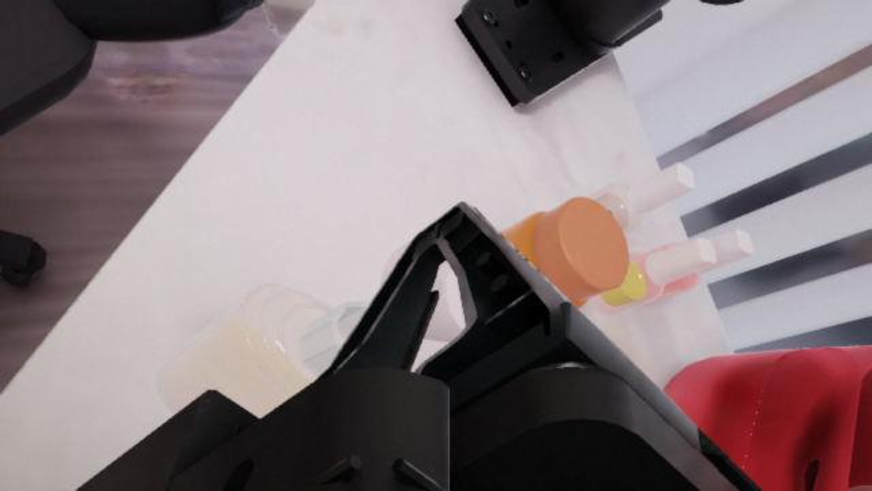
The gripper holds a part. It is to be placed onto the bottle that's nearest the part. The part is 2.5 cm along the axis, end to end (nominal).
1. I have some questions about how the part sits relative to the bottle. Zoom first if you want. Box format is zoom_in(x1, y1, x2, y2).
zoom_in(230, 160, 520, 450)
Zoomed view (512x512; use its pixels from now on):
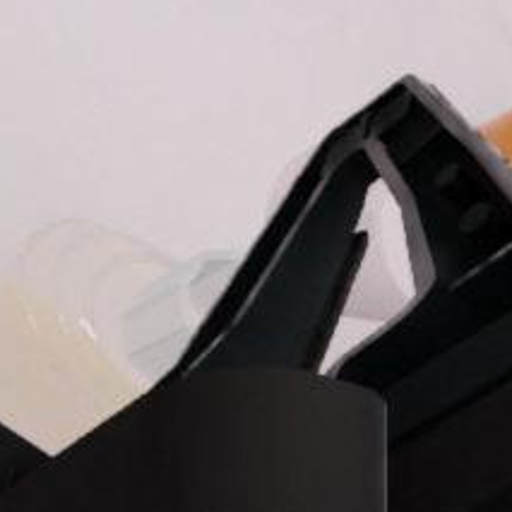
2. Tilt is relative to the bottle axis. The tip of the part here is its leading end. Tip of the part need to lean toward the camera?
Yes
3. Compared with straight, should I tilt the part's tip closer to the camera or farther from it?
Closer to the camera.
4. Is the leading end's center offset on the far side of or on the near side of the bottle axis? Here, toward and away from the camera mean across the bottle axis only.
Near side
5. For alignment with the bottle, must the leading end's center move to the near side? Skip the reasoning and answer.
No
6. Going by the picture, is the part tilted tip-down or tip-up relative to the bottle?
tip-up
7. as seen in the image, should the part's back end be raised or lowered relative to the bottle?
it should be raised.
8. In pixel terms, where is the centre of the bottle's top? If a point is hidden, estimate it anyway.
(229, 301)
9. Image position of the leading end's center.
(340, 227)
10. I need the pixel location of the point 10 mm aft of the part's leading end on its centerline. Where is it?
(387, 227)
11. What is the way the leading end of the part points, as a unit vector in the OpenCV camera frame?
[-0.54, 0.05, 0.84]
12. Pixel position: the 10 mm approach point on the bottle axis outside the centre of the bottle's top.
(264, 283)
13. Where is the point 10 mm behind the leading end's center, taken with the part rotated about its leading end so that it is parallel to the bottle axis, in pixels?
(389, 201)
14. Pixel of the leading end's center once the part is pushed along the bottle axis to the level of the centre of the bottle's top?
(198, 303)
